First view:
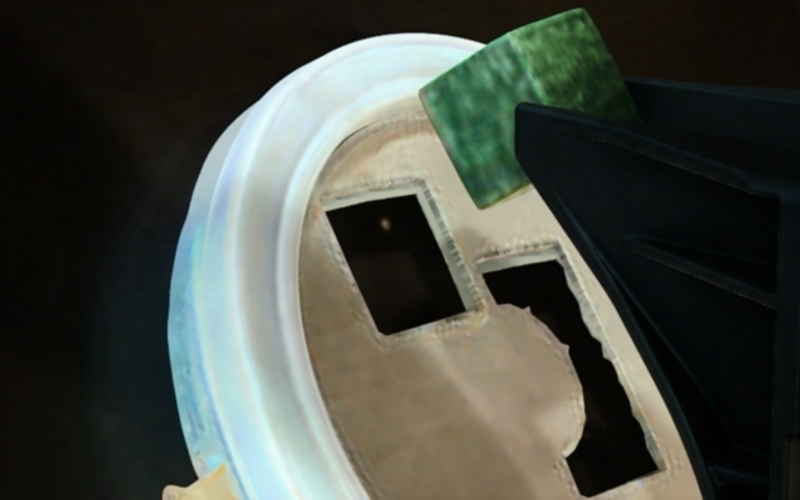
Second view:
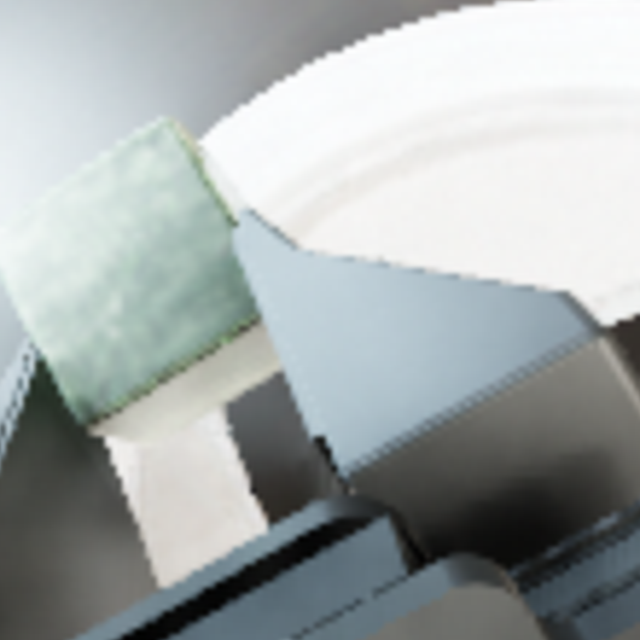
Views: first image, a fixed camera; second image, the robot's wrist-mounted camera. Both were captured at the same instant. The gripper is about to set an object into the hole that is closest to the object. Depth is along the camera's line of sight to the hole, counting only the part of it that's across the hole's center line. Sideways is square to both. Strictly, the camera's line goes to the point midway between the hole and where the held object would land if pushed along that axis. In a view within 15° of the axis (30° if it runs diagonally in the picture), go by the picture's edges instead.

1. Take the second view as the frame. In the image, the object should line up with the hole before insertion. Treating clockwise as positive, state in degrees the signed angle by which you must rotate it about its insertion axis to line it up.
+6°
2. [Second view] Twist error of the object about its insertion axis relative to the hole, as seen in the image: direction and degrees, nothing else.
counterclockwise 6°
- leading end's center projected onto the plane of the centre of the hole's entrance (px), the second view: (263, 354)
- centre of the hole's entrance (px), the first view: (401, 254)
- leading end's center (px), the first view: (483, 137)
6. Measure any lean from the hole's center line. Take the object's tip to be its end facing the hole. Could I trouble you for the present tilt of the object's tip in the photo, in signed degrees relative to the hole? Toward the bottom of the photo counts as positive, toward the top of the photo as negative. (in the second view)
-2°
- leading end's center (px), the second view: (189, 306)
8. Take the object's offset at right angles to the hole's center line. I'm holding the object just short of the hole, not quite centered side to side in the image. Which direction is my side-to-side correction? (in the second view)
Rightward.
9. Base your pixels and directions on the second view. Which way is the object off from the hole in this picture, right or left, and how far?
Left, 10 mm
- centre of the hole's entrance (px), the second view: (325, 390)
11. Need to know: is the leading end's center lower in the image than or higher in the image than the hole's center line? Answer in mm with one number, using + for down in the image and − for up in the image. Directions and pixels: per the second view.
-7
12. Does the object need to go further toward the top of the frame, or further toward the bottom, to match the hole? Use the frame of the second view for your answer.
Further toward the bottom
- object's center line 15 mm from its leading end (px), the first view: (532, 108)
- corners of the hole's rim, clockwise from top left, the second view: (188, 345), (379, 250), (476, 440), (269, 537)
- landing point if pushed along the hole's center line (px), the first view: (363, 219)
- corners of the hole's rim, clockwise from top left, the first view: (316, 198), (421, 175), (484, 308), (381, 338)
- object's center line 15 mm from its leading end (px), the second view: (159, 287)
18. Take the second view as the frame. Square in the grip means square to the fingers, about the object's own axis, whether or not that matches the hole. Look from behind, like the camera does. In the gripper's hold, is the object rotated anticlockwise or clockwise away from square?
It's rotated anticlockwise by 2 degrees.
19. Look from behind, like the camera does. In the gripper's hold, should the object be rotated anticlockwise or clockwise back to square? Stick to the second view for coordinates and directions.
It should be rotated clockwise by 2 degrees.
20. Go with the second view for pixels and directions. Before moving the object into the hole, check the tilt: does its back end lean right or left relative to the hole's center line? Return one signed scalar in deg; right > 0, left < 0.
+2
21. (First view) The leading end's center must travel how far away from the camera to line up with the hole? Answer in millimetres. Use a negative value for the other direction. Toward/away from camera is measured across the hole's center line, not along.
+5
